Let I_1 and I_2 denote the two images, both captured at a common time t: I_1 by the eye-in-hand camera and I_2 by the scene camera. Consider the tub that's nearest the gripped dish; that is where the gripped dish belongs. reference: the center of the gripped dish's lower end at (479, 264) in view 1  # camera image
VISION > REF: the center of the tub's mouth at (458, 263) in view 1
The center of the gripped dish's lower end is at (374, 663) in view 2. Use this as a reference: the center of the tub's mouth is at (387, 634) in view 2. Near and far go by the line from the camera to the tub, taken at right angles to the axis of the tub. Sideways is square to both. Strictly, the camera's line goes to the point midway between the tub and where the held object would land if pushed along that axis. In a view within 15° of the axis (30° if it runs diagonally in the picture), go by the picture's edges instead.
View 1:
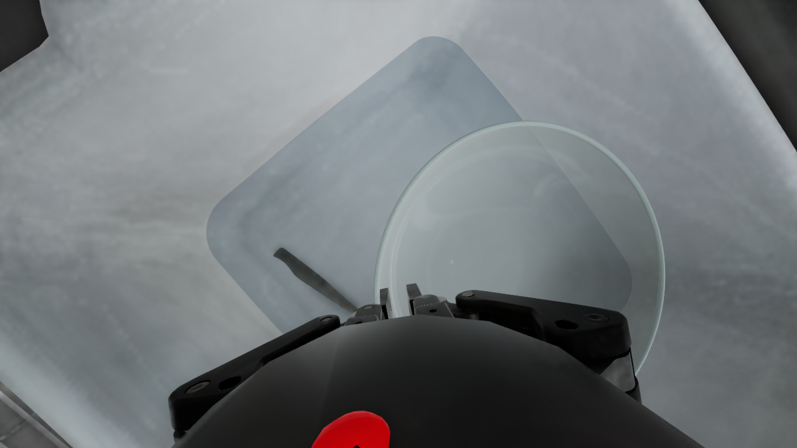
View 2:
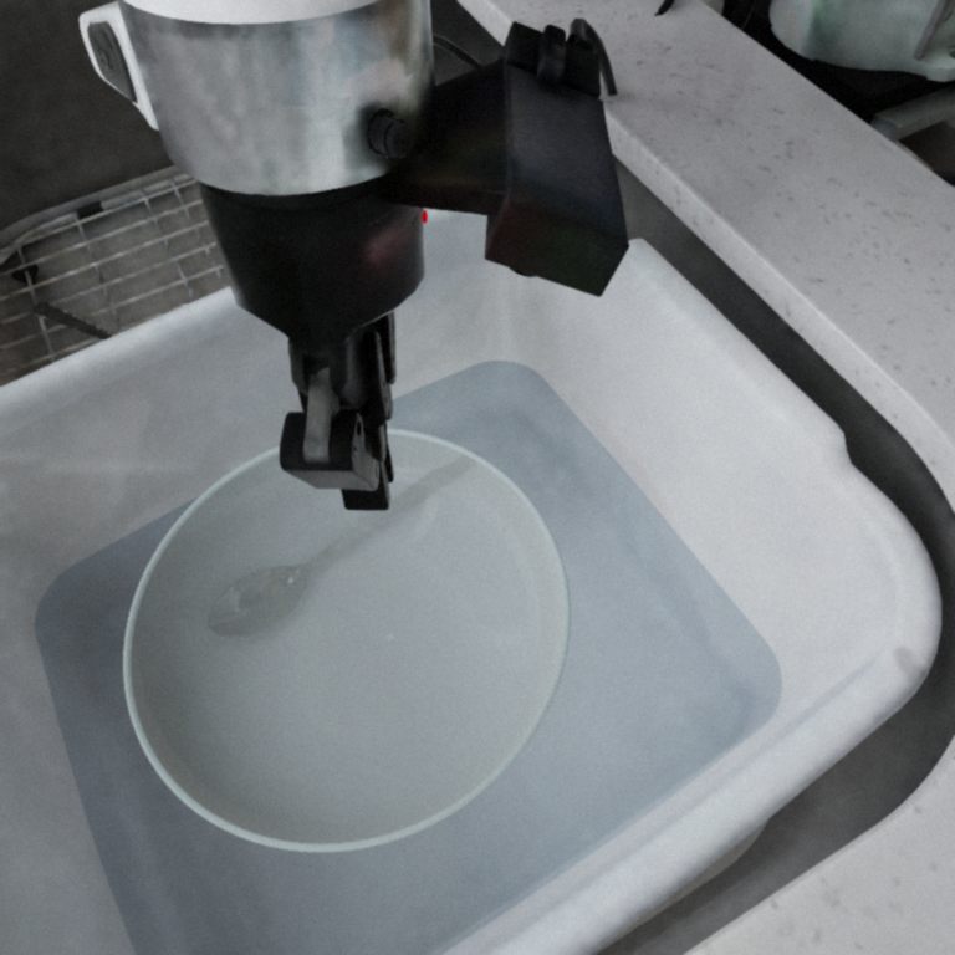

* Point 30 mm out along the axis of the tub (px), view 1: (475, 269)
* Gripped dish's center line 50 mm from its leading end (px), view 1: (518, 278)
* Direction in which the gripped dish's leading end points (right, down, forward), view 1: [-0.19, -0.01, 0.98]
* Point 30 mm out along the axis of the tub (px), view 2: (377, 610)
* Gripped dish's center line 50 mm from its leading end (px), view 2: (353, 623)
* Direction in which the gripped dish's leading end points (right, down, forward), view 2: [0.07, 0.53, 0.84]
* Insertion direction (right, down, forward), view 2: [0.05, 0.53, 0.84]
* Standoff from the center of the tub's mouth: 3.3 mm
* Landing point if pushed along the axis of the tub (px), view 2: (375, 665)
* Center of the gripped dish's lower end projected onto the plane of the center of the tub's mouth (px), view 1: (477, 264)
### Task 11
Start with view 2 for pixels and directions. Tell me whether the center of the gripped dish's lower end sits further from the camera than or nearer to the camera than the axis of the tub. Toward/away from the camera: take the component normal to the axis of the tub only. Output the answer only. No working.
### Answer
Nearer
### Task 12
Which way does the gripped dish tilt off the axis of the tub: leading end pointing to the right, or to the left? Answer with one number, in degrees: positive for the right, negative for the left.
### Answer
1.2
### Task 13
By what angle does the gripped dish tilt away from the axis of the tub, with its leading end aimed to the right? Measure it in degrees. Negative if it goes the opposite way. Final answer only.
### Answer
1.2
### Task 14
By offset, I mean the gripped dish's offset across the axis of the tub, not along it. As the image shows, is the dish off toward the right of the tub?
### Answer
No
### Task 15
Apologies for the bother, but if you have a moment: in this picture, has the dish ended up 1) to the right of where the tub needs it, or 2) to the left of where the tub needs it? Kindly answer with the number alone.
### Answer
2
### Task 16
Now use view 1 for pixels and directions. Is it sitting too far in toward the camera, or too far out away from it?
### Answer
Too far out away from it
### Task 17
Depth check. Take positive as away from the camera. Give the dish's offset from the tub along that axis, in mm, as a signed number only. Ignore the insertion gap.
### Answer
+16.1
